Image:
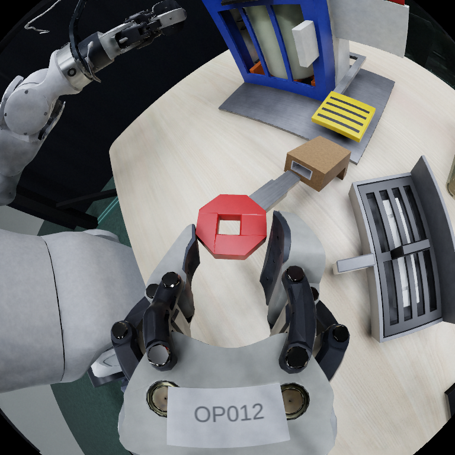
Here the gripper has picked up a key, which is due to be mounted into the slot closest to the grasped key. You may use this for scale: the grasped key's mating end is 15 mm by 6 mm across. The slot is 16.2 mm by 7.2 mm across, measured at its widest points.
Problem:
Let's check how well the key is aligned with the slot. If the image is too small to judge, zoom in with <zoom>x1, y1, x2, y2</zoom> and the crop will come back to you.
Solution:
<zoom>250, 130, 350, 230</zoom>
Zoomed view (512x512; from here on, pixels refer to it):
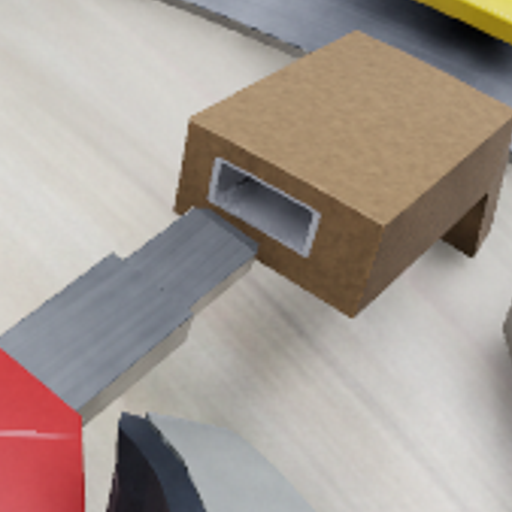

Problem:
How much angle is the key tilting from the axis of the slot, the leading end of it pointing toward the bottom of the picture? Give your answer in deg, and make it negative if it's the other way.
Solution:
-3

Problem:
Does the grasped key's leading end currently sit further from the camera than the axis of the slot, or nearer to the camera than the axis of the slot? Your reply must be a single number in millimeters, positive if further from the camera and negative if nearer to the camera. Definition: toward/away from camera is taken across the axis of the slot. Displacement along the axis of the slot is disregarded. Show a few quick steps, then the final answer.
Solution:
Leading end at (233, 229), slot at (262, 206)
Gap along the axis ≈ 2.0 mm
Pushed straight in, it lands at (240, 224)
Its miss has a component of 28.1 px further from the camera
Scale that way ≈ 4.99 px/mm
Offset = 28.1 / 4.99 = 5.6 mm
Final answer: 5.6

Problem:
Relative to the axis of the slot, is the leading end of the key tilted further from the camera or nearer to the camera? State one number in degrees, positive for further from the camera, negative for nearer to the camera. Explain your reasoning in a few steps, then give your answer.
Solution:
Leading end at (233, 229)
30 mm back along its center line: (100, 334)
If it were straight, that would be at (106, 317)
The difference has a component of 16.0 px further from the camera
At about 4.7 px/mm, that's 16.0 / 4.7 = 3.4 mm
Its tail end leans asin(3.4 / 30) = 7° that way, so its leading end points nearer to the camera
Final answer: -7

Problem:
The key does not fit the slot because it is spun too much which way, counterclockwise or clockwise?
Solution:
clockwise

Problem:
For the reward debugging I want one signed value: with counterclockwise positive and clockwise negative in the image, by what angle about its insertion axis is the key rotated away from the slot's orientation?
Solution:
-7°

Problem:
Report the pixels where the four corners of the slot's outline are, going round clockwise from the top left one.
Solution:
(221, 161), (313, 212), (302, 252), (213, 200)

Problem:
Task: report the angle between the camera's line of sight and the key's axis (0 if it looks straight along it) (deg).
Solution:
49
